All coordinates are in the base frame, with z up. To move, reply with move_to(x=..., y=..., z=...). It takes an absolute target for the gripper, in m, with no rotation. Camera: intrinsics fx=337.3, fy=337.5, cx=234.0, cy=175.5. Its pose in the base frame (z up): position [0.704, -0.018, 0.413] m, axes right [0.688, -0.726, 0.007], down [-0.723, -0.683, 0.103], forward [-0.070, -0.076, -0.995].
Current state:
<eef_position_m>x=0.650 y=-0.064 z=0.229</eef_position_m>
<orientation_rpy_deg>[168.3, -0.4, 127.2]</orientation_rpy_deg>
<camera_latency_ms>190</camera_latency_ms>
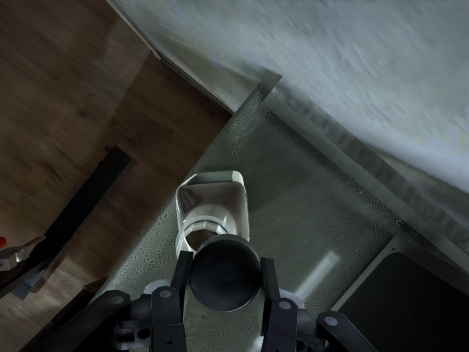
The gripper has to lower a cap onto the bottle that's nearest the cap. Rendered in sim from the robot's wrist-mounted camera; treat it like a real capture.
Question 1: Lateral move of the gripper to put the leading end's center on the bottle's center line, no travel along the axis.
move_to(x=0.643, y=-0.052, z=0.229)
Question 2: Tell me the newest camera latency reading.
190 ms
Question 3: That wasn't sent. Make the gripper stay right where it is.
move_to(x=0.650, y=-0.064, z=0.229)
